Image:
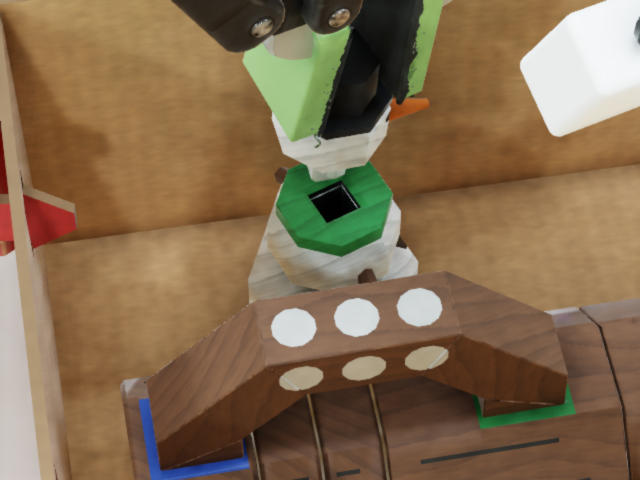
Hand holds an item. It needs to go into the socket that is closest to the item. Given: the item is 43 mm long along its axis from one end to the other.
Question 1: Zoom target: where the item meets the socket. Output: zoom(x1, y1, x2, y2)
zoom(240, 100, 400, 260)
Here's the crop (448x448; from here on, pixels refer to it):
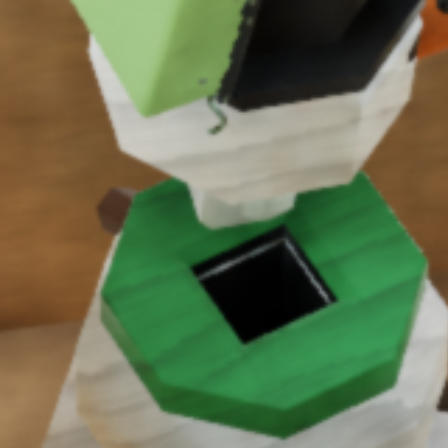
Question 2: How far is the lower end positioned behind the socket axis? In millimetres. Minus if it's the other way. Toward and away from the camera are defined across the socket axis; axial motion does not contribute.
7
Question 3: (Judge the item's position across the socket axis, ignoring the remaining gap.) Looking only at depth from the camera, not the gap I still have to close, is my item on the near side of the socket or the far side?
It's on the far side.
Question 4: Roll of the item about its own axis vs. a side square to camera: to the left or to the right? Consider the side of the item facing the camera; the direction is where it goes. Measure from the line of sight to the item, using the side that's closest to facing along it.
right
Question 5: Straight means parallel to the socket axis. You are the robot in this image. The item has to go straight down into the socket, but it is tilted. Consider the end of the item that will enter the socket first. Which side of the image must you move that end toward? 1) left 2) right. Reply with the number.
2
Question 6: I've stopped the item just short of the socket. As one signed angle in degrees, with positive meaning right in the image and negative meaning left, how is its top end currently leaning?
4°
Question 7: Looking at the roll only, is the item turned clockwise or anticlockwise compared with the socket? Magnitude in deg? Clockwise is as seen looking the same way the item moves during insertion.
14° clockwise
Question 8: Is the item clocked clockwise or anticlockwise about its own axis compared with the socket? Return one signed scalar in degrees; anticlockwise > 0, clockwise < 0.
-14
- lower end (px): (231, 198)
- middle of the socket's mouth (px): (264, 274)
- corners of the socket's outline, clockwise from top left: (178, 255), (287, 205), (350, 294), (240, 345)
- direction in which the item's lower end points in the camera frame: [-0.08, 0.56, 0.83]
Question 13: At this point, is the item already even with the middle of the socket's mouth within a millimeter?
yes
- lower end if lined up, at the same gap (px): (264, 269)
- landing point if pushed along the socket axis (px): (231, 204)
